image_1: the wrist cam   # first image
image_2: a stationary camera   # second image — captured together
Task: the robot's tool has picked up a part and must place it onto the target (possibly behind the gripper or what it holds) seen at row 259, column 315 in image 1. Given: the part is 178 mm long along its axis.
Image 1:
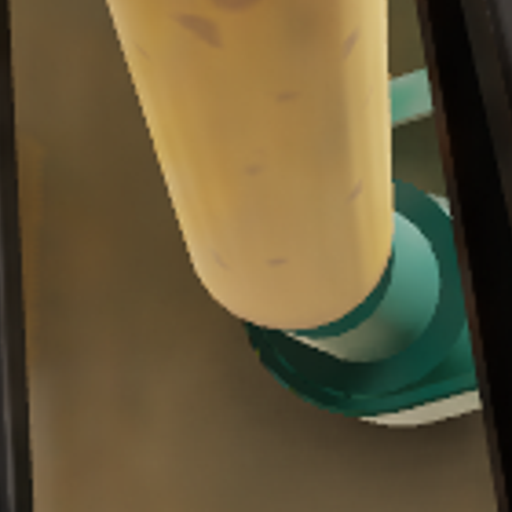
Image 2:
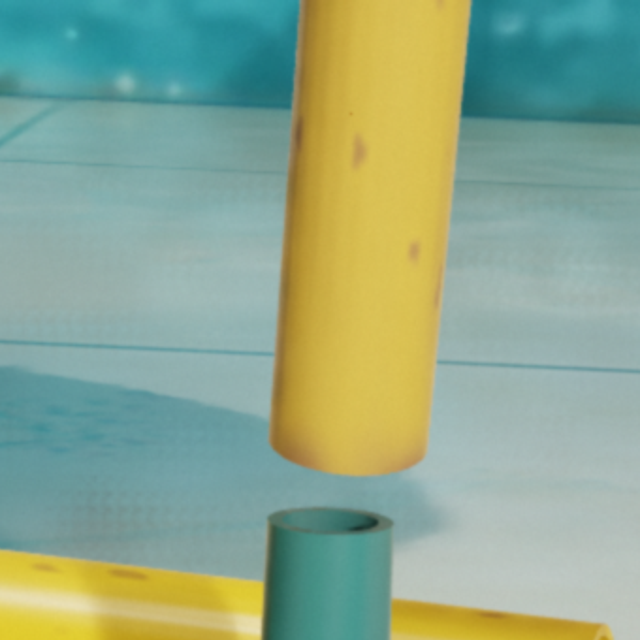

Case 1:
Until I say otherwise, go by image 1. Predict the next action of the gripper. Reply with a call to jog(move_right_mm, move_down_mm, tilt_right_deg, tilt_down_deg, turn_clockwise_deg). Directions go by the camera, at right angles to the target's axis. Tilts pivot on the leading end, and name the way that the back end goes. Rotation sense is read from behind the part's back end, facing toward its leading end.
jog(0.2, 1.8, -11, 6, 0)
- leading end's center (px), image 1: (289, 227)
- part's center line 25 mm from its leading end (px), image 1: (277, 159)
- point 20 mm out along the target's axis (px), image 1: (266, 233)
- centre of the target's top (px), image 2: (330, 520)
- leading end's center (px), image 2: (347, 442)
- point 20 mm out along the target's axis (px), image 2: (336, 360)
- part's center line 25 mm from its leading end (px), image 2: (364, 249)
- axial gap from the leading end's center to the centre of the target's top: 9.9 mm
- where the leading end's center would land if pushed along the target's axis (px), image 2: (344, 521)
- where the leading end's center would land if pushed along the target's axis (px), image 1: (312, 240)
